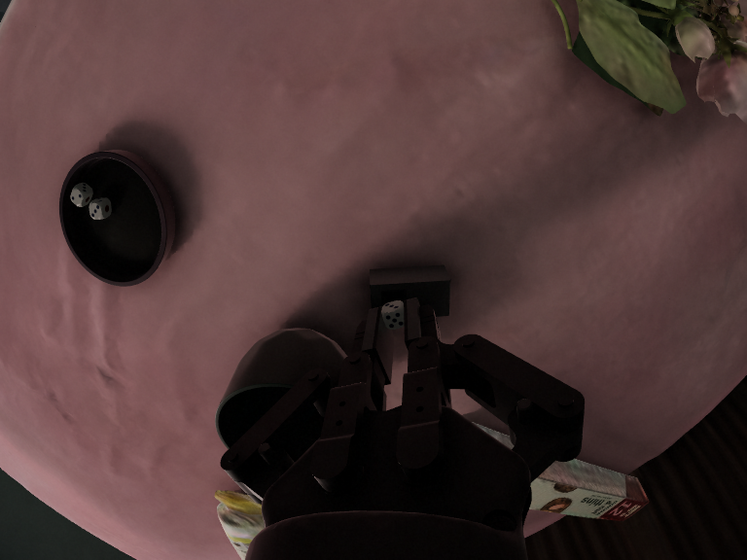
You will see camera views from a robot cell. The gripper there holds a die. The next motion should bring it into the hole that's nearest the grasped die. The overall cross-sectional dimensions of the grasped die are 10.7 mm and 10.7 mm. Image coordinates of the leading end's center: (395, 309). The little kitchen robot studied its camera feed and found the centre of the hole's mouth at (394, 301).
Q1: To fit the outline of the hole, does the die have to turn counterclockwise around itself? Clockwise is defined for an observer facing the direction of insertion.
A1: no
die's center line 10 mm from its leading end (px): (394, 319)
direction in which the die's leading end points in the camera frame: [0.09, -0.42, 0.90]
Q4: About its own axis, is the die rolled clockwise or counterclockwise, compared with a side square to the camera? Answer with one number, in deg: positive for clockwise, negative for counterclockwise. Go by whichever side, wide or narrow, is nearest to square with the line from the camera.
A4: -21.8
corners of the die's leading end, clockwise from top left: (382, 303), (402, 298), (408, 315), (388, 320)
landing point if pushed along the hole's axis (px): (394, 301)
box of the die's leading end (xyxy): [382, 298, 408, 320]
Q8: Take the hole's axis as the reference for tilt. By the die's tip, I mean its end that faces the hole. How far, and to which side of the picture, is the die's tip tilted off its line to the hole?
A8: 6.2° to the right
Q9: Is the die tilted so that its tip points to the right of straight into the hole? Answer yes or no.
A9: yes
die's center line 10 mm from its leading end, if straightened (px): (396, 320)
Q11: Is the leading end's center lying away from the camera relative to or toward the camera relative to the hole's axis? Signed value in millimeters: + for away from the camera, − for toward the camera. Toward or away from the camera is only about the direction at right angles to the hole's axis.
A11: 0.3
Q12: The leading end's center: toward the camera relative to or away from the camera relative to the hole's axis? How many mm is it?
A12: away, 0.3 mm
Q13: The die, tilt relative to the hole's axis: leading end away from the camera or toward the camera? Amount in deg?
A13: away, 2.3°
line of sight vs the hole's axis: 29.8°
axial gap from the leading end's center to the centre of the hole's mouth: 8.5 mm
